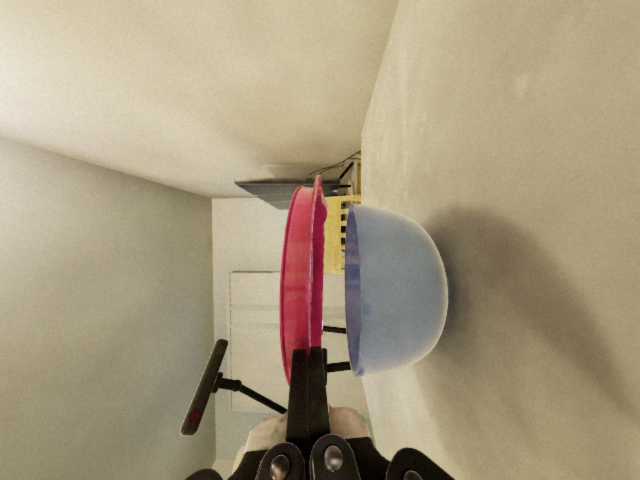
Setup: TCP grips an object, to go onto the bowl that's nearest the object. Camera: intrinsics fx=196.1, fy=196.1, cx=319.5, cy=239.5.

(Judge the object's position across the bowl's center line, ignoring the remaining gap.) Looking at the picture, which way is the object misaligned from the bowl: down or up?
Up
